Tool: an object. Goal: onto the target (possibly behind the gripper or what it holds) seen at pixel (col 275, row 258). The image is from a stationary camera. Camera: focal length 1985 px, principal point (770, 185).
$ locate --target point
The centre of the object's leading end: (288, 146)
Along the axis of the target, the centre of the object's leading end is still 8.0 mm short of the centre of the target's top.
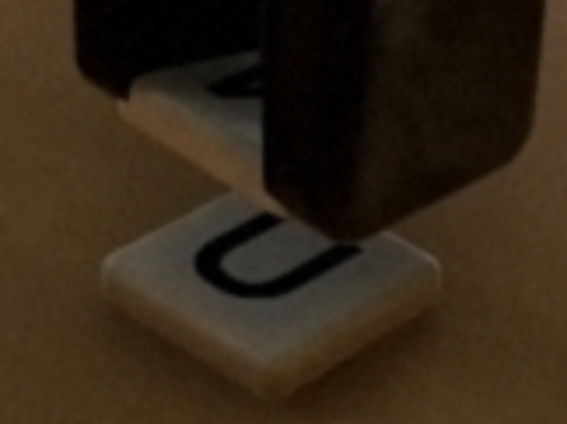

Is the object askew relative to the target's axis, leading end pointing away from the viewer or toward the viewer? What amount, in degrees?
7 deg toward
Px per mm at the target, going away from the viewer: 7.6
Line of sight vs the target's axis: 54 deg
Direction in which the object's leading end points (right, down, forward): [-0.27, 0.88, 0.39]
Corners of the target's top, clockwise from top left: (92, 255), (277, 162), (450, 260), (273, 368)
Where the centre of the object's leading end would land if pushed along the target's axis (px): (286, 231)
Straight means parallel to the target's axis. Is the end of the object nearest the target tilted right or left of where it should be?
left
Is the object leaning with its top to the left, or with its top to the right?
Top to the right
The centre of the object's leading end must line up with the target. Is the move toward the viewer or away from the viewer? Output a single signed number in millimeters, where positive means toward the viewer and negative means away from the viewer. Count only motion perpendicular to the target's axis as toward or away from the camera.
+3.5
